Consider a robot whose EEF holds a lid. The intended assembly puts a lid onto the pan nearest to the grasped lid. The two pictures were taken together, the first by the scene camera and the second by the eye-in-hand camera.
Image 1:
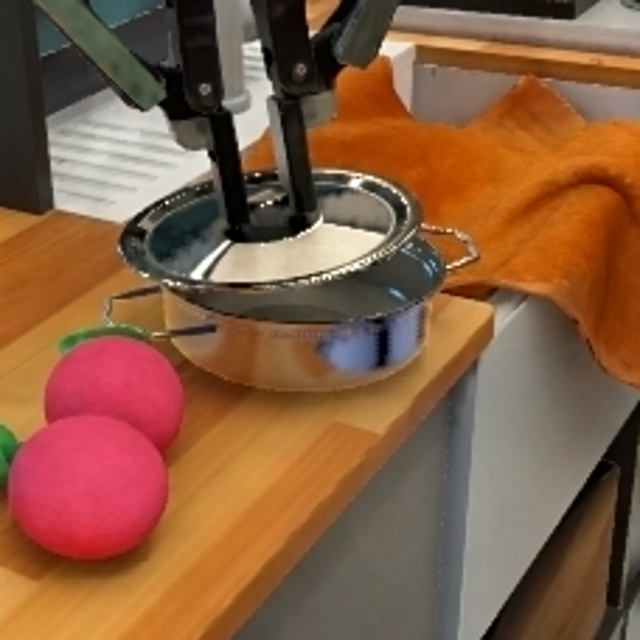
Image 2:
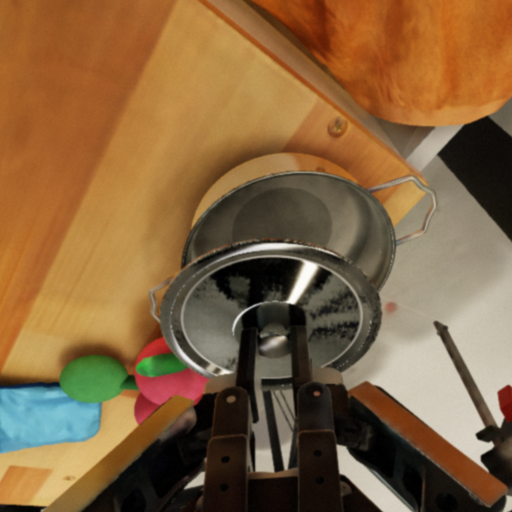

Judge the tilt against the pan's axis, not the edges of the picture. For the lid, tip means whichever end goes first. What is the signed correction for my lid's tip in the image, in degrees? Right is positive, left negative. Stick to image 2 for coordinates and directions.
-7°

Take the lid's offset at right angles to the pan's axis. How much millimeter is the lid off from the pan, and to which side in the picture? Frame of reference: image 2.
14.4 mm to the left

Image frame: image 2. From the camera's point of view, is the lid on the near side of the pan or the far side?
The far side.

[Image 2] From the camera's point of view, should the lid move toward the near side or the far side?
Toward the near side.

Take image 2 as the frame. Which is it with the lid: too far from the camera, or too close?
Too far from the camera, 13.3 mm.
